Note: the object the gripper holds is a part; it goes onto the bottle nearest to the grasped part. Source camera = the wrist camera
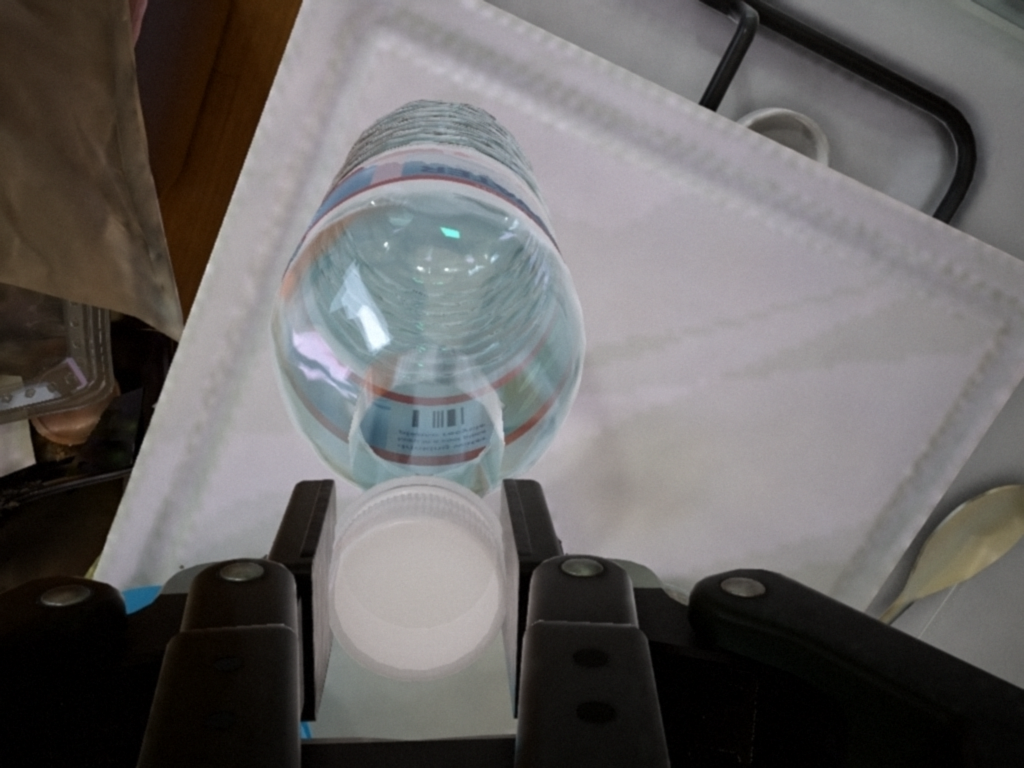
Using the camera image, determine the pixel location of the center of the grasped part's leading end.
x=418, y=559

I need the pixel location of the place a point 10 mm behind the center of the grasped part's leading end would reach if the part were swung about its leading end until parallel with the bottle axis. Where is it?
x=417, y=595

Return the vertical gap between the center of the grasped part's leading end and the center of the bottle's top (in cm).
0.51

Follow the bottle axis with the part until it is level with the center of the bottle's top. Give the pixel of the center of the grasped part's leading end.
x=419, y=543

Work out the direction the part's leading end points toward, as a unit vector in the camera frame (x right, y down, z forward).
[-0.07, -0.25, 0.97]

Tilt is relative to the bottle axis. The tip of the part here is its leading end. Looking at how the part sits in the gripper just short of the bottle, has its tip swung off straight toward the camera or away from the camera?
Its tip has swung 7° away from the camera.

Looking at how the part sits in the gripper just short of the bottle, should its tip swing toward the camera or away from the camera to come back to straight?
Its tip should swing 7° toward the camera.

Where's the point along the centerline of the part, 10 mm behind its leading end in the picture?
x=417, y=587

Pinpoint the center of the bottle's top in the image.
x=426, y=454

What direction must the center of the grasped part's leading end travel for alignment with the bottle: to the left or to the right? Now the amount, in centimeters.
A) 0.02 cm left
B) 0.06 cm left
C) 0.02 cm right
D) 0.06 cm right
D

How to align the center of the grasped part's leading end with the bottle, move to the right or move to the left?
right

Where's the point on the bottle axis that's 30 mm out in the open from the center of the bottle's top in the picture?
x=423, y=554

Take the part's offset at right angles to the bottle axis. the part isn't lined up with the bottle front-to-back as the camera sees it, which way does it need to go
forward, toward the camera
